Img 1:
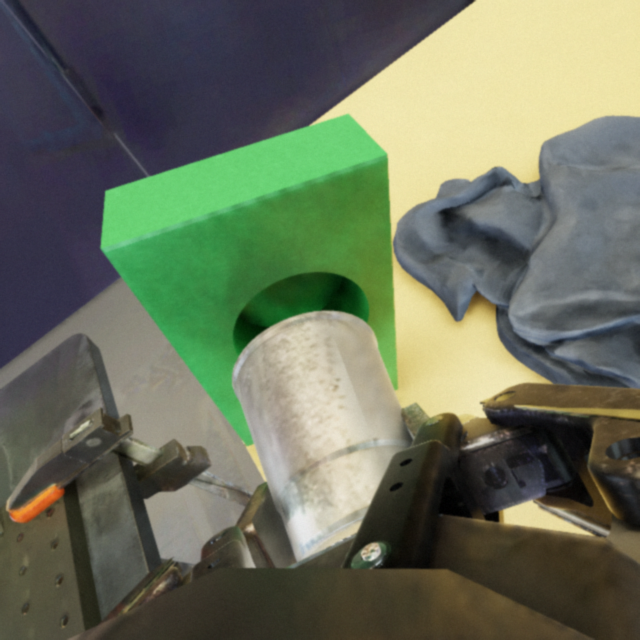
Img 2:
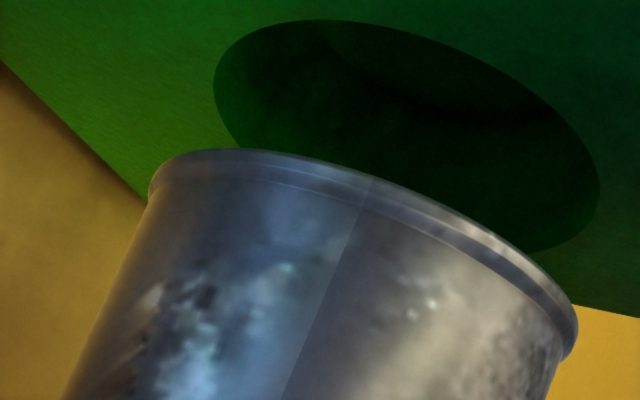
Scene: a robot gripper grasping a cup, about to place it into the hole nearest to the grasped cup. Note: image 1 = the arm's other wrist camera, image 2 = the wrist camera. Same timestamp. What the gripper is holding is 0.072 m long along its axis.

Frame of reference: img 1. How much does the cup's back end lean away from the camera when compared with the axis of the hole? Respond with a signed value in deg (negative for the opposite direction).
-1
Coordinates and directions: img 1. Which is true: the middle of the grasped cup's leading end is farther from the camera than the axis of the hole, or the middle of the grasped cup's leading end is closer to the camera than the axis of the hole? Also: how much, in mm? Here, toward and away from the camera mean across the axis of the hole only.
Closer, 3.7 mm
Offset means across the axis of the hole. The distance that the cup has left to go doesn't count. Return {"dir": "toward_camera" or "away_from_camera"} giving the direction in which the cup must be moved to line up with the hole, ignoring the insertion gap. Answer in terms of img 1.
{"dir": "away_from_camera"}
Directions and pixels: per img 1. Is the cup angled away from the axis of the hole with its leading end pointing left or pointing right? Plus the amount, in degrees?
Left, 1 deg
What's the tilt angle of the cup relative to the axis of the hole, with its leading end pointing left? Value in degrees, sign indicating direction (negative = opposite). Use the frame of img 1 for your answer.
1
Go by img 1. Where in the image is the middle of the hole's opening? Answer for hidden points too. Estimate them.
(303, 329)
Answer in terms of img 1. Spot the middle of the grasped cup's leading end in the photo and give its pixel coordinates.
(307, 367)
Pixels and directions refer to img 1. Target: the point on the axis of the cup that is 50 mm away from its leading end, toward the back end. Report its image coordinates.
(348, 474)
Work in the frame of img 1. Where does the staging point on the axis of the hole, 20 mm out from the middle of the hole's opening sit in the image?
(316, 361)
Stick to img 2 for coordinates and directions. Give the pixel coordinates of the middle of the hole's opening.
(390, 159)
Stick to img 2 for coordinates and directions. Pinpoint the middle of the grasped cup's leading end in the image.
(351, 268)
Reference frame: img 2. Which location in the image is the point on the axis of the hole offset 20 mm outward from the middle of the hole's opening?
(350, 257)
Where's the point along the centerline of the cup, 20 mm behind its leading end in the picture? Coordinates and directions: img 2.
(303, 392)
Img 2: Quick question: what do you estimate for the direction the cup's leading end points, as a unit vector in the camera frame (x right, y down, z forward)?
[0.36, -0.84, 0.41]
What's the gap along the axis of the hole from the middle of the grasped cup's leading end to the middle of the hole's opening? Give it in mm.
23.8 mm
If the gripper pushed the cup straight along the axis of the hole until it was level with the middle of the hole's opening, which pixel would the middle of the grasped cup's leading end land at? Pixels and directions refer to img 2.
(402, 145)
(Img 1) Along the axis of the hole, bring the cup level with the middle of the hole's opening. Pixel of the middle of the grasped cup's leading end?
(292, 328)
